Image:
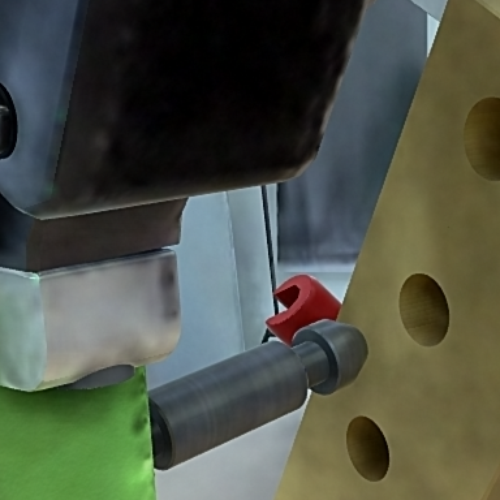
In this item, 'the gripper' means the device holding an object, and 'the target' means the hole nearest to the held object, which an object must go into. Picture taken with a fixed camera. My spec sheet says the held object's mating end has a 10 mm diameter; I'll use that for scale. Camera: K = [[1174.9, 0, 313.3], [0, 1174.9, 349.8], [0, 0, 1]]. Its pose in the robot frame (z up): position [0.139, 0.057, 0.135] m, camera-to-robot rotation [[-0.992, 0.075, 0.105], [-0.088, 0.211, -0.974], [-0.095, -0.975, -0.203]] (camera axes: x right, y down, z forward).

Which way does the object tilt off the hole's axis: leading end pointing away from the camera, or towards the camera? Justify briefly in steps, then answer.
If it were straight, the object would be seen about 53° from end-on
It's seen about 49° from end-on
Its tail end leans 53 - 49 = 4° towards the camera, so its leading end points away from the camera
Answer: away
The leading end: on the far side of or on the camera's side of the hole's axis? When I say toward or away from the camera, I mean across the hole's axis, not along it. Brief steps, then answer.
Leading end at [353, 344], hole at [423, 310]
Gap along the axis ≈ 12.9 mm
Pushed straight in, it lands at [420, 328]
Its miss has a component of 6.8 px away from the camera
Scale that way ≈ 4.39 px/mm
Offset = 6.8 / 4.39 = 1.5 mm
Answer: far side
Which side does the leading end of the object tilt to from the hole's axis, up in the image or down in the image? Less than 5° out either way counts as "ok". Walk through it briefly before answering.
Leading end at [353, 344]
30 mm back along its center line: [188, 416]
If it were straight, that would be at [170, 390]
The difference has a component of 29.3 px down in the image
At about 7.87 px/mm, that's 29.3 / 7.87 = 3.7 mm
Its tail end leans asin(3.7 / 30) = 7° that way, so its leading end points up in the image
Answer: up
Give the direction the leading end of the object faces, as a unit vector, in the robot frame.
[-0.67, -0.74, 0.10]
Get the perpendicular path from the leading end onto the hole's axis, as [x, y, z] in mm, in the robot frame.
[-0.6, 0.7, 2.8]
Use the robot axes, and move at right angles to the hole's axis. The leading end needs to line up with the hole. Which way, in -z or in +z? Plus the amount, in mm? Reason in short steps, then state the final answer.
Move down in the image ≈ -2.5 mm, along [-0.16, 0.18, -0.97]
Move away from the camera ≈ -1.6 mm, along [0.65, -0.72, -0.24]
z: -2.5 × -0.97 + -1.6 × -0.24 = 2.8 mm
Answer: 2.8 mm +z
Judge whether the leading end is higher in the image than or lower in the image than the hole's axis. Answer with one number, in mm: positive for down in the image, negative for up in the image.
2.5
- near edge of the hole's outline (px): [447, 304]
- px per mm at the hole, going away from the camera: 4.4
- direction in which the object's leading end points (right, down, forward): [0.72, -0.30, 0.63]
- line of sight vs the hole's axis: 50°
